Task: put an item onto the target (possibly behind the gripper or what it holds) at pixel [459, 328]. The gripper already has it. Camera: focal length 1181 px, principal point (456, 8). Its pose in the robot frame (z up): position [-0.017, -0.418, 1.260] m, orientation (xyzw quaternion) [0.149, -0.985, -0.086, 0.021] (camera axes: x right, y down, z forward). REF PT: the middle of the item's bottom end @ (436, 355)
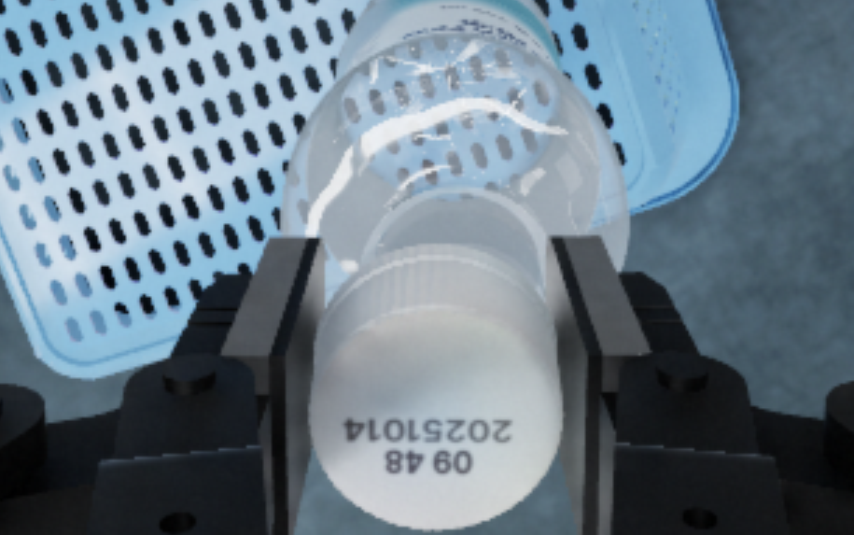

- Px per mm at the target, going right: 7.3
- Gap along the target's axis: 14.6 mm
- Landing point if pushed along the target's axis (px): (436, 305)
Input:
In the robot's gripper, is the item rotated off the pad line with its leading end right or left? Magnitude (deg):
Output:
0.4 deg right
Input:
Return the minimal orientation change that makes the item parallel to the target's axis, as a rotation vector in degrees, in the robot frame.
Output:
[4, 1, 0]
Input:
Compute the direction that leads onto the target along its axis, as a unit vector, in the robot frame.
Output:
[0.00, 0.00, -1.00]
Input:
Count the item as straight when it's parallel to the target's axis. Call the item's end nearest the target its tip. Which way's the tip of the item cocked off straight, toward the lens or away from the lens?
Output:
Toward
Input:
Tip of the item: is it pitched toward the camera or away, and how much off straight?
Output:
Toward, 4.0°
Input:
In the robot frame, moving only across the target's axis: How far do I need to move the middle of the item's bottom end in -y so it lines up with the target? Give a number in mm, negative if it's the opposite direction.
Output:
-2.3
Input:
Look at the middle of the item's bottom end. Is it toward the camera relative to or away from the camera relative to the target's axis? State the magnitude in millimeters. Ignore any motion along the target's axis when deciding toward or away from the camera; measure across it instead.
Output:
3.4 mm toward
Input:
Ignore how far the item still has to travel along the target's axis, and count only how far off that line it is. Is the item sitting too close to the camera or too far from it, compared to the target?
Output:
Too close
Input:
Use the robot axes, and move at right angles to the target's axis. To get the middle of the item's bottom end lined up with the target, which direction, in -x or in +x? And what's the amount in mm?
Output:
4.1 mm -x
